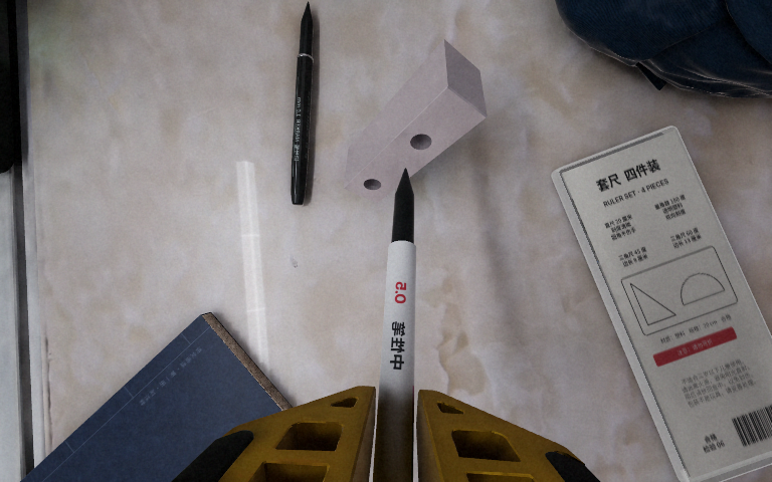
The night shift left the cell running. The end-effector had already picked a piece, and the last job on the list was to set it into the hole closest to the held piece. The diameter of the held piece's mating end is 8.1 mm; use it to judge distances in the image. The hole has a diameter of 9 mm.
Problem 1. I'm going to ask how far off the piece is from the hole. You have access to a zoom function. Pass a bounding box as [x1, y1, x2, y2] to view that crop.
[350, 100, 460, 210]
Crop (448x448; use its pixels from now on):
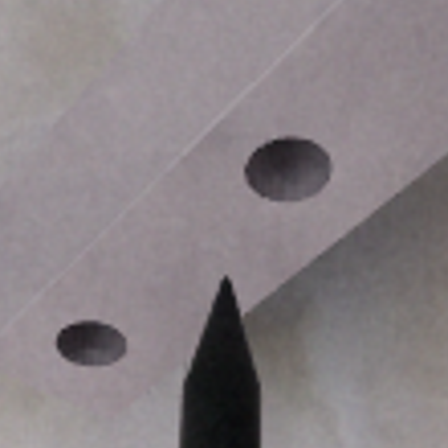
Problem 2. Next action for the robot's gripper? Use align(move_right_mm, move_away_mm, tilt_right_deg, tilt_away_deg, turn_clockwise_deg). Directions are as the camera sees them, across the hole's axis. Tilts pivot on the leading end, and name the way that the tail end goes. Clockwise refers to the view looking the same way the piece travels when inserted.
align(6.5, -6.8, 1, 4, 0)
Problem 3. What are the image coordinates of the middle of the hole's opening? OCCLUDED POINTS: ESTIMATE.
(288, 170)
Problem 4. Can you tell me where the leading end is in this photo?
(226, 276)
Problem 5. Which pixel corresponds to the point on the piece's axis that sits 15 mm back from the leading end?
(222, 386)
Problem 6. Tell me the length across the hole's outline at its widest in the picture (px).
88 px
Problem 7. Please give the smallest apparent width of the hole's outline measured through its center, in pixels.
65 px
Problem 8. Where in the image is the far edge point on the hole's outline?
(287, 202)
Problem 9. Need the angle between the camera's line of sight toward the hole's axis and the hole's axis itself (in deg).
45°
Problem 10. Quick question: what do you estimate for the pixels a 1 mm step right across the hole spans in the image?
9.7
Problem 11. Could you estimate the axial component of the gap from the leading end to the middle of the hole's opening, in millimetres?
8 mm
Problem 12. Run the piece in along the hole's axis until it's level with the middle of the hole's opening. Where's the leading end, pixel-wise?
(227, 220)
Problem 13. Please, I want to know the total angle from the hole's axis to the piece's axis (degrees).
4°
